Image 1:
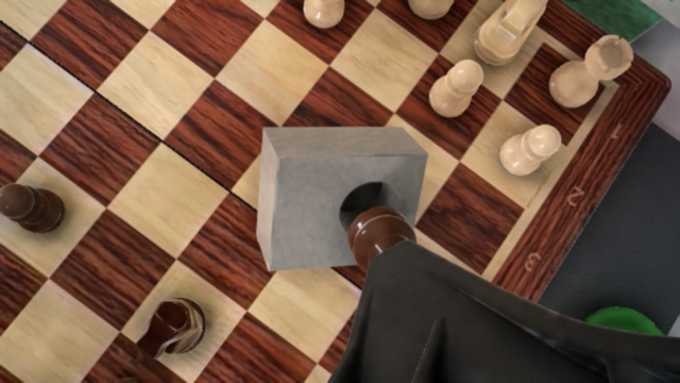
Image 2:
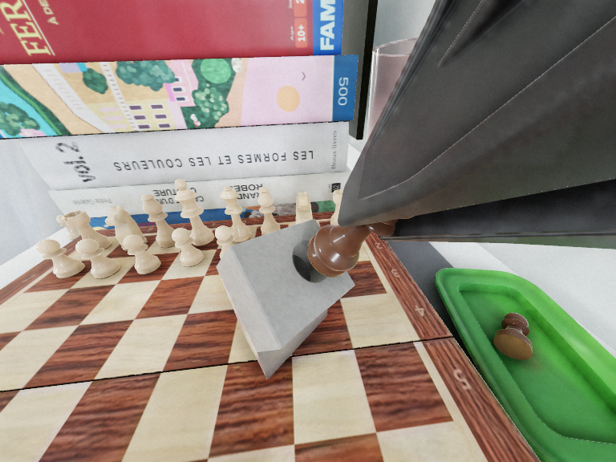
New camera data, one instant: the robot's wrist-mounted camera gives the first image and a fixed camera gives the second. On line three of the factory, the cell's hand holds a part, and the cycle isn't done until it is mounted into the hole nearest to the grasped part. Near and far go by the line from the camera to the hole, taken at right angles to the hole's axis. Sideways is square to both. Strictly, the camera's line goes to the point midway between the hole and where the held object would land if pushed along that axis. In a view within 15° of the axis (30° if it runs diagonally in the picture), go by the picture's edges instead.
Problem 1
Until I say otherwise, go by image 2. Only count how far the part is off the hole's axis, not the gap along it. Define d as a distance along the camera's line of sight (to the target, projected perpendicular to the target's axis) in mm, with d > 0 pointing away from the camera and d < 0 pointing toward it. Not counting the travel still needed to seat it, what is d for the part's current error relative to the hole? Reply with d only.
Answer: -1.4

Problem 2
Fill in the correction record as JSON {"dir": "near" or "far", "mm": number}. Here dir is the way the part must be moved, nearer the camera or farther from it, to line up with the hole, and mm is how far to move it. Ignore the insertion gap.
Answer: {"dir": "far", "mm": 1.4}

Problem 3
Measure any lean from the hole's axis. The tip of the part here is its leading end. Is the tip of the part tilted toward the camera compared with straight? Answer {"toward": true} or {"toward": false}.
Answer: {"toward": false}

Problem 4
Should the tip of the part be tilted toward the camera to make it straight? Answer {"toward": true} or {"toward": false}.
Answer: {"toward": true}

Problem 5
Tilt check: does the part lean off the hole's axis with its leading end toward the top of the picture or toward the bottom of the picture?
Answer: down

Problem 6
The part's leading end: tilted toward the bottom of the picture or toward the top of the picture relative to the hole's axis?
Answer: down
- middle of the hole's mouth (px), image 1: (370, 210)
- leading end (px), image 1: (378, 235)
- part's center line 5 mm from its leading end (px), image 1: (383, 243)
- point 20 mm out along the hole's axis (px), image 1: (396, 248)
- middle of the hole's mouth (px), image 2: (312, 260)
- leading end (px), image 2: (327, 255)
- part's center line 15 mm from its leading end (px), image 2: (351, 234)
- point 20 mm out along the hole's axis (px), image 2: (344, 239)
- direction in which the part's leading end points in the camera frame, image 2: [-0.44, 0.52, 0.73]
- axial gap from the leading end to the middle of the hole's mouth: 10.5 mm
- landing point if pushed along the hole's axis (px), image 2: (312, 264)
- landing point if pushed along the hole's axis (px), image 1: (365, 215)

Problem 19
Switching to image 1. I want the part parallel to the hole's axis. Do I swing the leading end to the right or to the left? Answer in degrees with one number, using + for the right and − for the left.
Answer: 0

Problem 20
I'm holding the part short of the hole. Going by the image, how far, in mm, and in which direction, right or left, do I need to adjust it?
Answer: 2.0 mm, right

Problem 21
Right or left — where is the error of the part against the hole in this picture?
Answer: Left
